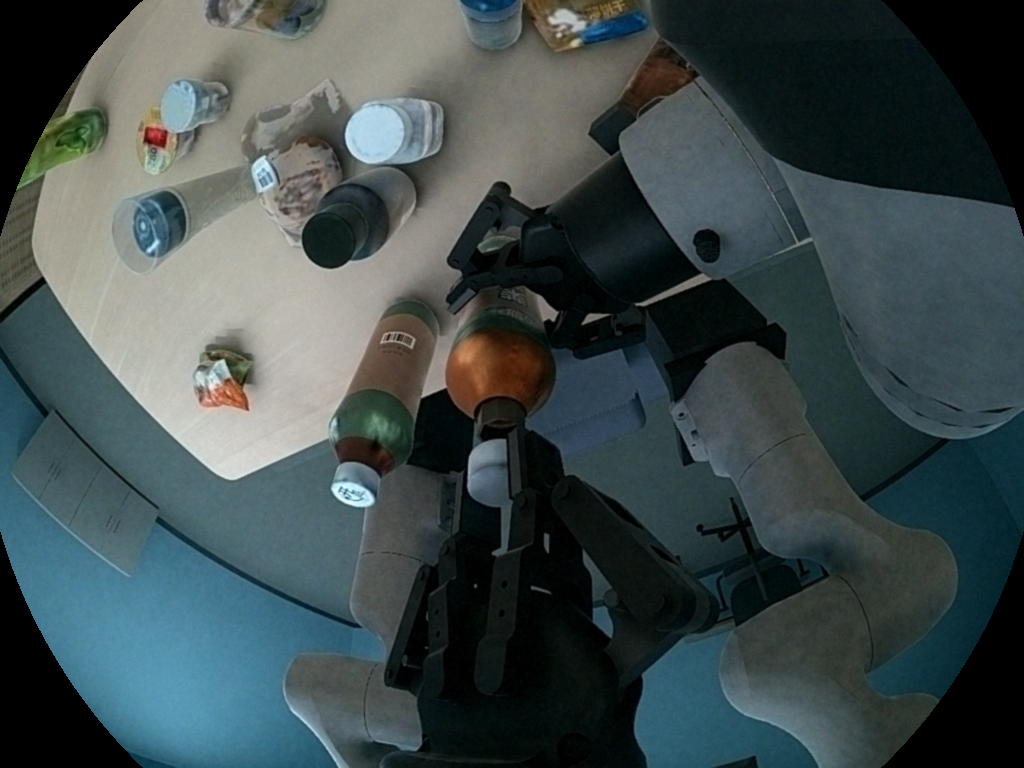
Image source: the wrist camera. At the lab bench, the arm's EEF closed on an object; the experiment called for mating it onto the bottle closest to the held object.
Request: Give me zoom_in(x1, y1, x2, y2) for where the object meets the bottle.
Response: zoom_in(430, 370, 550, 490)
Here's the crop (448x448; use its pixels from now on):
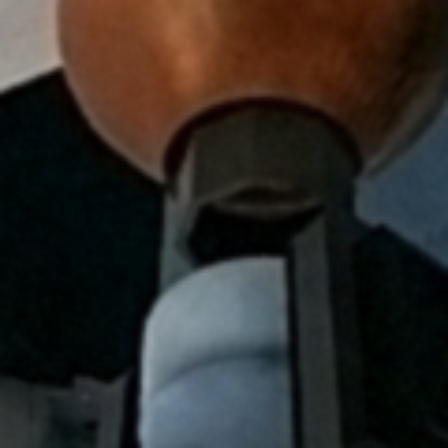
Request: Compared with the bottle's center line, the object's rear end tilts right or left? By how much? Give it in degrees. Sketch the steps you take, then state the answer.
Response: Leading end at (263, 336)
10 mm back along its center line: (265, 398)
If it were straight, that would be at (263, 402)
The difference has a component of 2.1 px right
At about 8.37 px/mm, that's 2.1 / 8.37 = 0.3 mm
Its rear end leans asin(0.3 / 10) = 2° that way, so its leading end points left
Final answer: Right, 2°
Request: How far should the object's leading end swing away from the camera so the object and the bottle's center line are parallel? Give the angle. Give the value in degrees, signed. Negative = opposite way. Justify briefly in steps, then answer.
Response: If it were straight, the object would be seen about 52° from end-on
It's seen about 48° from end-on
Its rear end leans 52 - 48 = 4° closer to the camera, so its leading end points farther from the camera
Final answer: -4
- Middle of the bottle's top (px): (264, 241)
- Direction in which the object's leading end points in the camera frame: [-0.05, -0.59, 0.81]
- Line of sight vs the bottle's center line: 48°
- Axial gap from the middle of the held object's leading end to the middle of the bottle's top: 16.1 mm
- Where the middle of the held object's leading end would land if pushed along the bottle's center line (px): (263, 240)
